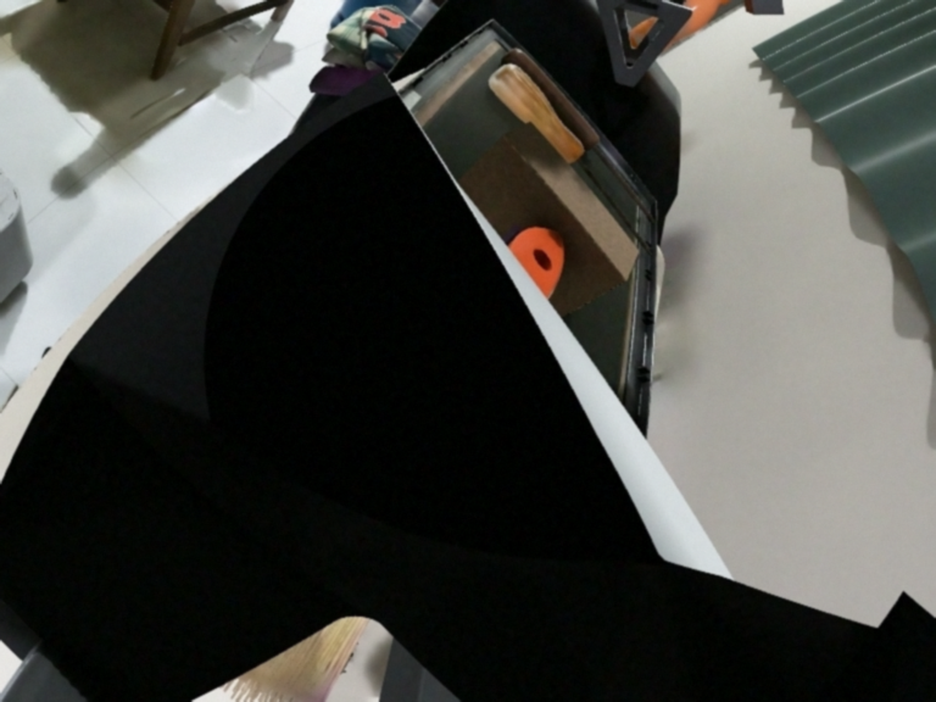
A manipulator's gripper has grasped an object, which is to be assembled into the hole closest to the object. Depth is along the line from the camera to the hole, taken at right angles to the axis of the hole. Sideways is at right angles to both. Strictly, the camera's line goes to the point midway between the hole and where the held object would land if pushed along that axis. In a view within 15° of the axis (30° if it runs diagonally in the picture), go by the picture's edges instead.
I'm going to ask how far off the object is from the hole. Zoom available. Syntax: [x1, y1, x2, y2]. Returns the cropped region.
[450, 160, 650, 360]
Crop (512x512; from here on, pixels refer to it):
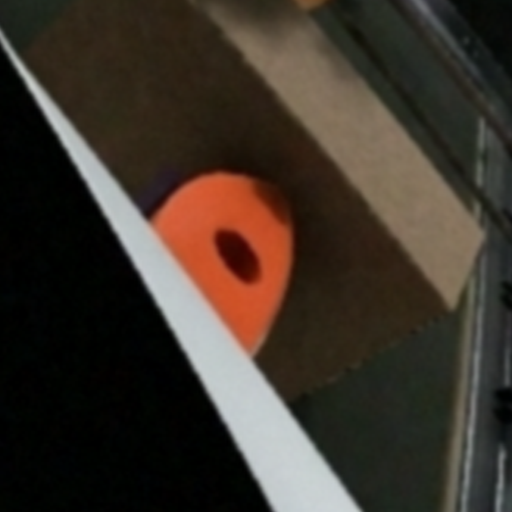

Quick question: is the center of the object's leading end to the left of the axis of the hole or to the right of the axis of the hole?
Right

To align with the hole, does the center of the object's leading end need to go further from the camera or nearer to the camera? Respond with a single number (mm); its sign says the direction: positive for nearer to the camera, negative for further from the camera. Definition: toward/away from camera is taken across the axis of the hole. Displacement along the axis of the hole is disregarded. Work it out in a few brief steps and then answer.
Leading end at (268, 204), hole at (202, 253)
Gap along the axis ≈ 0.1 mm
Pushed straight in, it lands at (268, 204)
Its miss has a component of 80.1 px nearer to the camera
Scale that way ≈ 5.24 px/mm
Offset = 80.1 / 5.24 = 15.3 mm
So: -15.3

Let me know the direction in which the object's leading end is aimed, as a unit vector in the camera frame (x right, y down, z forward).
[0.49, -0.58, 0.65]
